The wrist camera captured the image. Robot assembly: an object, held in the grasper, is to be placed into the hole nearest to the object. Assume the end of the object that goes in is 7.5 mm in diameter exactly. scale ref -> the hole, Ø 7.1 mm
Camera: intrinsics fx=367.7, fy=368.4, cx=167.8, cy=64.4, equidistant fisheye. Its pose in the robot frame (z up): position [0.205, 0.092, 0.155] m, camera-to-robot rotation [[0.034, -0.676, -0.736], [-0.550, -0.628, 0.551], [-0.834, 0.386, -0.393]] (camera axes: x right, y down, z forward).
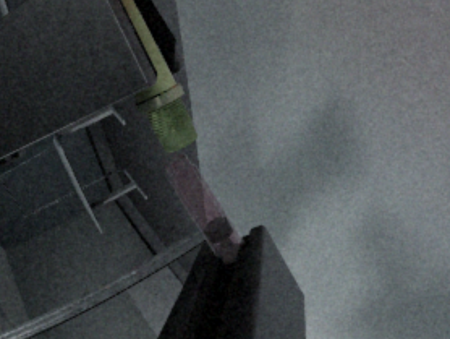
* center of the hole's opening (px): (182,144)
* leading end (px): (174,160)
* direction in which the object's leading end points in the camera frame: [-0.50, -0.86, -0.05]
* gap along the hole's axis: 3 mm
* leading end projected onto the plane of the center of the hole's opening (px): (169,150)
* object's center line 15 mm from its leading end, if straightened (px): (202,214)

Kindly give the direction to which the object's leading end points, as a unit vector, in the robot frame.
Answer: [0.60, 0.79, 0.10]

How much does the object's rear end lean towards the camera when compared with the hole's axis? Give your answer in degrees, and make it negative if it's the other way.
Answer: -3

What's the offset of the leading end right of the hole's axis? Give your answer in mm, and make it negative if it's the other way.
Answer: -3

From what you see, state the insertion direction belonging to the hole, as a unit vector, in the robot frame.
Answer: [0.58, 0.81, 0.01]

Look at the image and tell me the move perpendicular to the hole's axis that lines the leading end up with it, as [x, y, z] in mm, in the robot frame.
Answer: [1.0, -0.6, -2.9]
